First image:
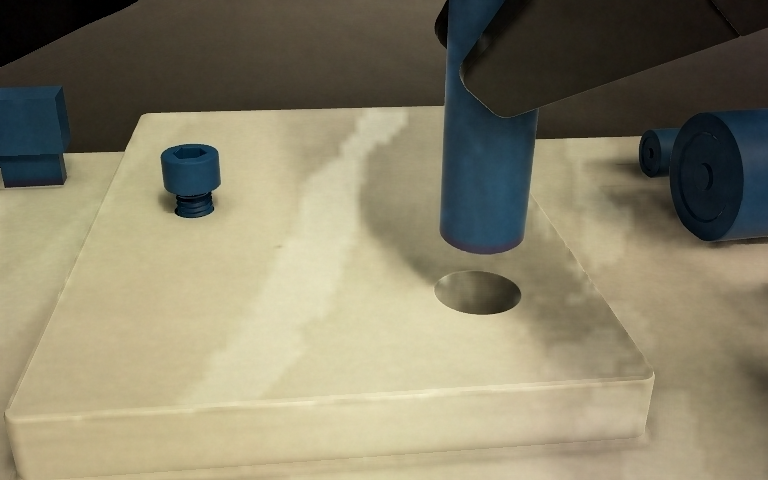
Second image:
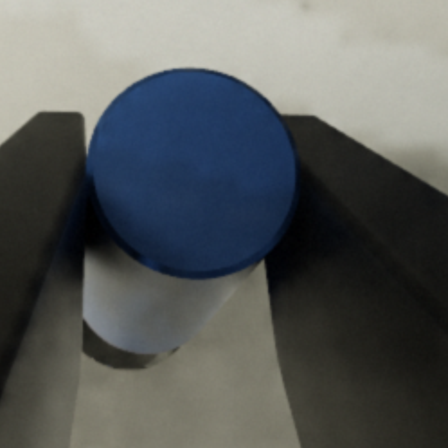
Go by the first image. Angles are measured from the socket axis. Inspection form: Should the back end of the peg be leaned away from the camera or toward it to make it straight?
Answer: The back end should be leaned 7° away from the camera.
